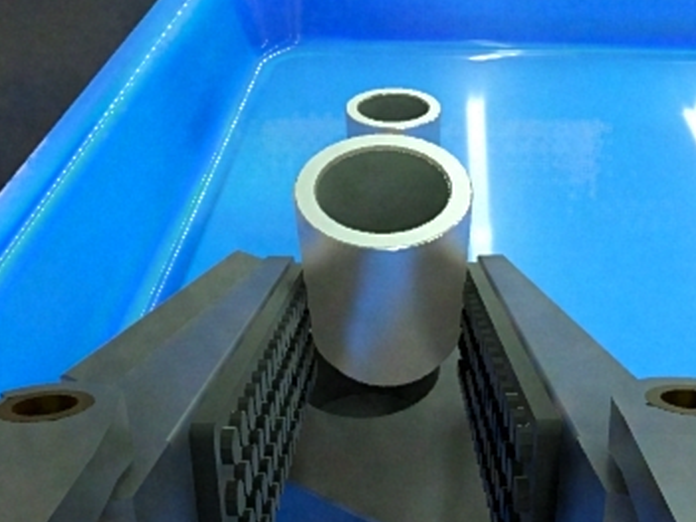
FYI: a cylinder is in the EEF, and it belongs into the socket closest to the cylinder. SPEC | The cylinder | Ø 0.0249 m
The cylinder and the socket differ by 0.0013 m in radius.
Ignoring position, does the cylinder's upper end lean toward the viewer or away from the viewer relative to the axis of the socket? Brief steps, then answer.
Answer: If it were straight, the cylinder would be seen about 53° from end-on
It's seen about 42° from end-on
Its upper end leans 53 - 42 = 11° toward the viewer, so its leading end points away from the viewer
Answer: toward
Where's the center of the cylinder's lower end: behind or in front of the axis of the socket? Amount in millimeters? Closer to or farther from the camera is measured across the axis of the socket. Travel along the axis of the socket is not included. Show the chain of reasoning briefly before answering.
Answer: Leading end at (386, 338), socket at (364, 366)
Gap along the axis ≈ 10.4 mm
Pushed straight in, it lands at (387, 384)
Its miss has a component of 18.8 px toward the viewer
Scale that way ≈ 3.58 px/mm
Offset = 18.8 / 3.58 = 5.3 mm
Answer: in front, 5.3 mm
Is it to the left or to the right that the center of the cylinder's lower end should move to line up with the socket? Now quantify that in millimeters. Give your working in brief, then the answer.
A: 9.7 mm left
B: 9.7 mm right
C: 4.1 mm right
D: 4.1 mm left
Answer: Leading end at (386, 338), socket at (364, 366)
Gap along the axis ≈ 10.4 mm
Pushed straight in, it lands at (387, 384)
Its miss has a component of 22.7 px to the right
Scale that way ≈ 5.56 px/mm
Offset = 22.7 / 5.56 = 4.1 mm
Answer: D
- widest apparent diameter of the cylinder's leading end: 125 px
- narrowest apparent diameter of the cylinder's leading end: 94 px
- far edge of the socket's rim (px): (363, 321)
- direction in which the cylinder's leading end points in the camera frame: [-0.01, 0.58, 0.81]
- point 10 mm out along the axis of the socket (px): (362, 322)
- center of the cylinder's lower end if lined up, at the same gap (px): (362, 320)
